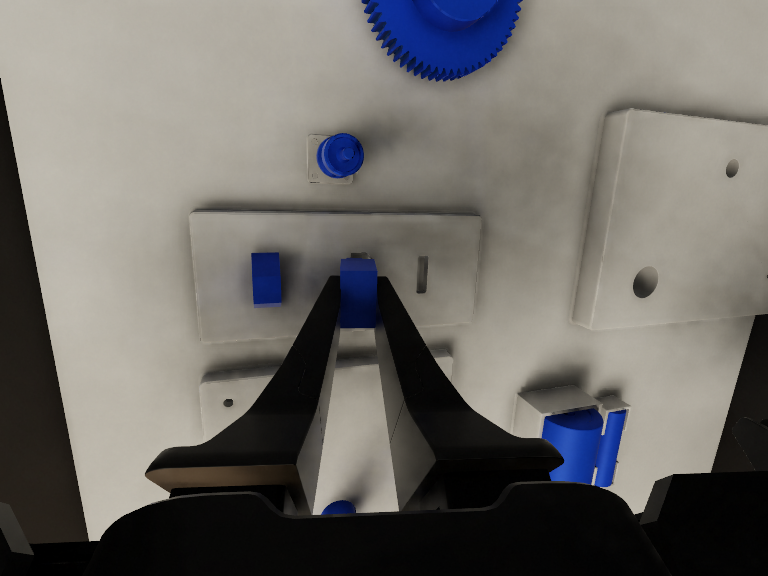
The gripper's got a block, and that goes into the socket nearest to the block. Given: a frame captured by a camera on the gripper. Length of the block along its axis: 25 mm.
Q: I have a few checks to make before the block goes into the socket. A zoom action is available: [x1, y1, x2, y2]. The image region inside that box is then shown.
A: [300, 230, 400, 330]
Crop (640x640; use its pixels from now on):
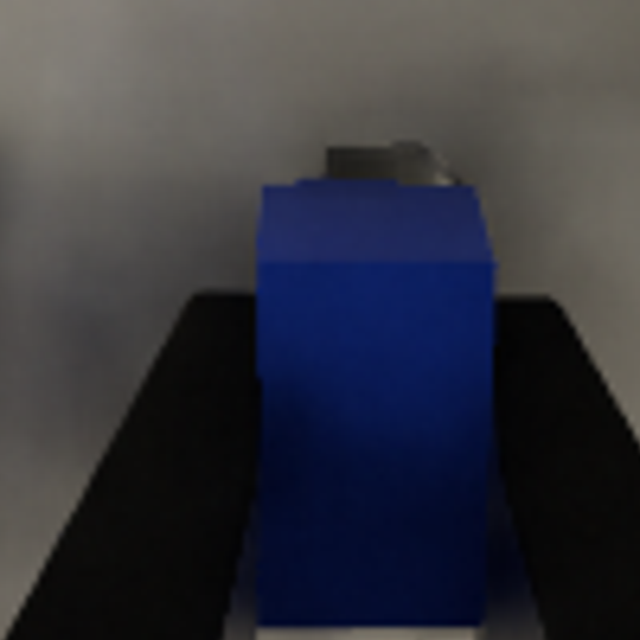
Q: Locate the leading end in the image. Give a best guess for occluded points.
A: [362, 306]
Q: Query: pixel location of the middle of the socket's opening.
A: [398, 288]
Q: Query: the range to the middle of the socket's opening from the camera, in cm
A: 15.9 cm
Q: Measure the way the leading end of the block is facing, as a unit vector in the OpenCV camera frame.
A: [-0.09, -0.33, 0.94]
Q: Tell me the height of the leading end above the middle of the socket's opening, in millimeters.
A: 2.7 mm
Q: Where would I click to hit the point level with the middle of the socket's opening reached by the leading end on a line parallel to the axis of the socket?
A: [352, 297]
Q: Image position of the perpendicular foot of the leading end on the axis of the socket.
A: [408, 297]
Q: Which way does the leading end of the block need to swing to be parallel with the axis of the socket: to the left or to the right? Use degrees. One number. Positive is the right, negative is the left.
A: -12
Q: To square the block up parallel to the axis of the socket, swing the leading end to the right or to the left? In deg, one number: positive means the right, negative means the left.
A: -12
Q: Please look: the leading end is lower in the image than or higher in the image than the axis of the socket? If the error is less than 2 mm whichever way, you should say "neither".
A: neither
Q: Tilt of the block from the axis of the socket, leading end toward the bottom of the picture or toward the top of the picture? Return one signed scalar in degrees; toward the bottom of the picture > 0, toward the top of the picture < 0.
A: -4
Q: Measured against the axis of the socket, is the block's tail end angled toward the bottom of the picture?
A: Yes
